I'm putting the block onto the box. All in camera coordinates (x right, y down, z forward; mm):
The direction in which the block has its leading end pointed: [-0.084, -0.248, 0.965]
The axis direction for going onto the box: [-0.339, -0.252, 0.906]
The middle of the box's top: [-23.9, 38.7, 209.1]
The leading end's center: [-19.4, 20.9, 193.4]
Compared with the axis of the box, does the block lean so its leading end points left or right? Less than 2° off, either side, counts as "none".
right
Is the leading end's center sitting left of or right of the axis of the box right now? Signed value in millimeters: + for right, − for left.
1
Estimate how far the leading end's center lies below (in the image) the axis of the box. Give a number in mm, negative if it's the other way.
-21
